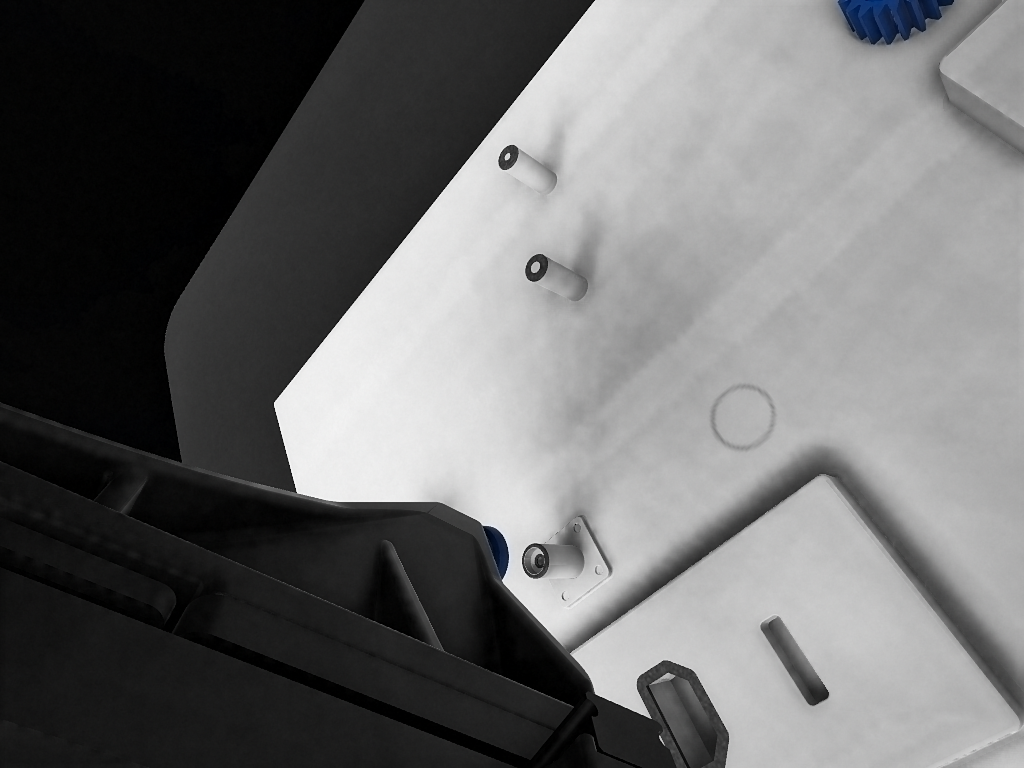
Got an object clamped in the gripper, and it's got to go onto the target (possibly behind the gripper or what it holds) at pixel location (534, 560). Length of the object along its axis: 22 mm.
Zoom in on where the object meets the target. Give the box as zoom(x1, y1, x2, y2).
zoom(430, 470, 580, 620)
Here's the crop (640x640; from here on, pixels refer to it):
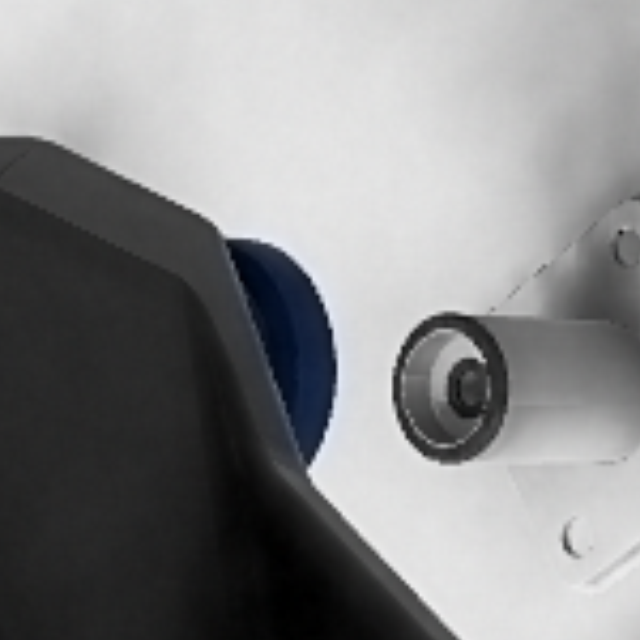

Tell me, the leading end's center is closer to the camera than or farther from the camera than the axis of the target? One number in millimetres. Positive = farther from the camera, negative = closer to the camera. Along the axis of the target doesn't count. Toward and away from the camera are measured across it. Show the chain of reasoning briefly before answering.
Leading end at [243, 374], target at [444, 387]
Gap along the axis ≈ 11.9 mm
Pushed straight on, it lands at [383, 377]
Its miss has a component of 61.0 px farther from the camera
Scale that way ≈ 13.36 px/mm
Offset = 61.0 / 13.36 = 4.6 mm
Final answer: 4.6

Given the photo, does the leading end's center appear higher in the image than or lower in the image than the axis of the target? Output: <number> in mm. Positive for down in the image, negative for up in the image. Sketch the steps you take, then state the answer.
Leading end at [243, 374], target at [444, 387]
Gap along the axis ≈ 11.9 mm
Pushed straight on, it lands at [383, 377]
Its miss has a component of 8.7 px up in the image
Scale that way ≈ 17.94 px/mm
Offset = 8.7 / 17.94 = 0.5 mm
Final answer: -0.5

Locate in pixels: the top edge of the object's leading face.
[248, 239]

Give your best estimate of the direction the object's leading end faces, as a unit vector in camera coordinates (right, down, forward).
[0.66, 0.21, 0.72]

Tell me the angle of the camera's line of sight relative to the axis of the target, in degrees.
39°

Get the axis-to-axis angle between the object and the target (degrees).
1°
